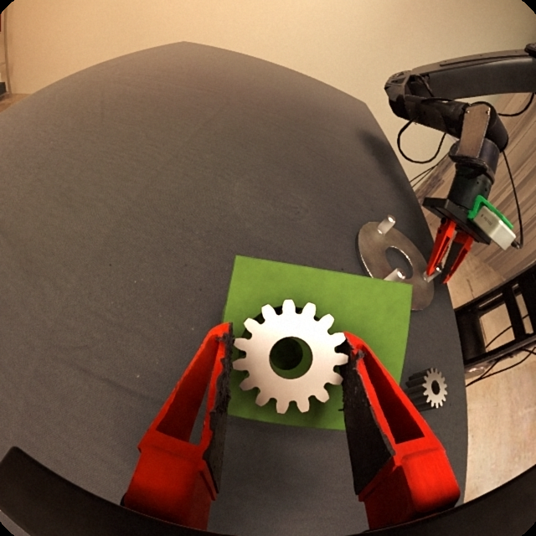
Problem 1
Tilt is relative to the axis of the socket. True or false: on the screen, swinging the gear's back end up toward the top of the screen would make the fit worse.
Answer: True

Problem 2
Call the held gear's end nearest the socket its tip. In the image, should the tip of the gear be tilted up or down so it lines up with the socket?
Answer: up
